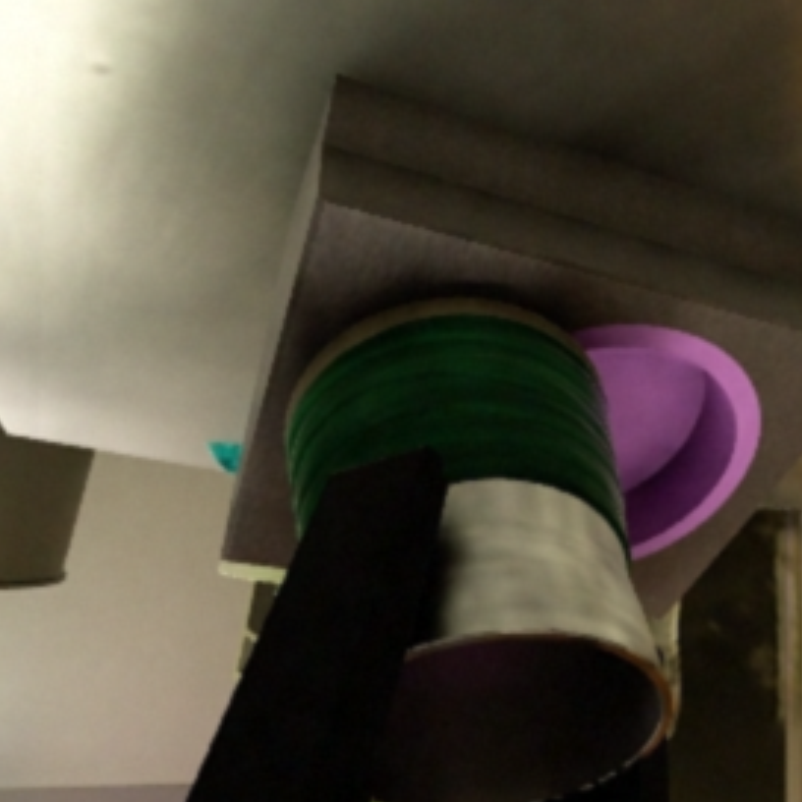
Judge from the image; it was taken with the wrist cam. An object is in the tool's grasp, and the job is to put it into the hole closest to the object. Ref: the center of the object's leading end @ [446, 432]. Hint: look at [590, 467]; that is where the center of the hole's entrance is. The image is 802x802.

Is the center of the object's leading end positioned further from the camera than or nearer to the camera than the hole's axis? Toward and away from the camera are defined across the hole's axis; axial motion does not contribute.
Nearer
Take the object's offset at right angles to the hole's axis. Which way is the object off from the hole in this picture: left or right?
left
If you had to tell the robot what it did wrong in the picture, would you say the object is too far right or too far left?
I'd say it's too far left.
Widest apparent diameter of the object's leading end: 319 px
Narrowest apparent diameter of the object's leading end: 239 px
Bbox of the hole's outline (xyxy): [445, 347, 736, 561]
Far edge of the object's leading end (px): [484, 530]
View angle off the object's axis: 43 degrees
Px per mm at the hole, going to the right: 4.9
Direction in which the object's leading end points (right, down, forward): [-0.07, -0.57, 0.82]
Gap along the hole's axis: 5.1 mm
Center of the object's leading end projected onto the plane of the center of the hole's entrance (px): [442, 413]
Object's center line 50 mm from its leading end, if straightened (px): [496, 707]
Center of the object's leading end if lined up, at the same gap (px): [598, 485]
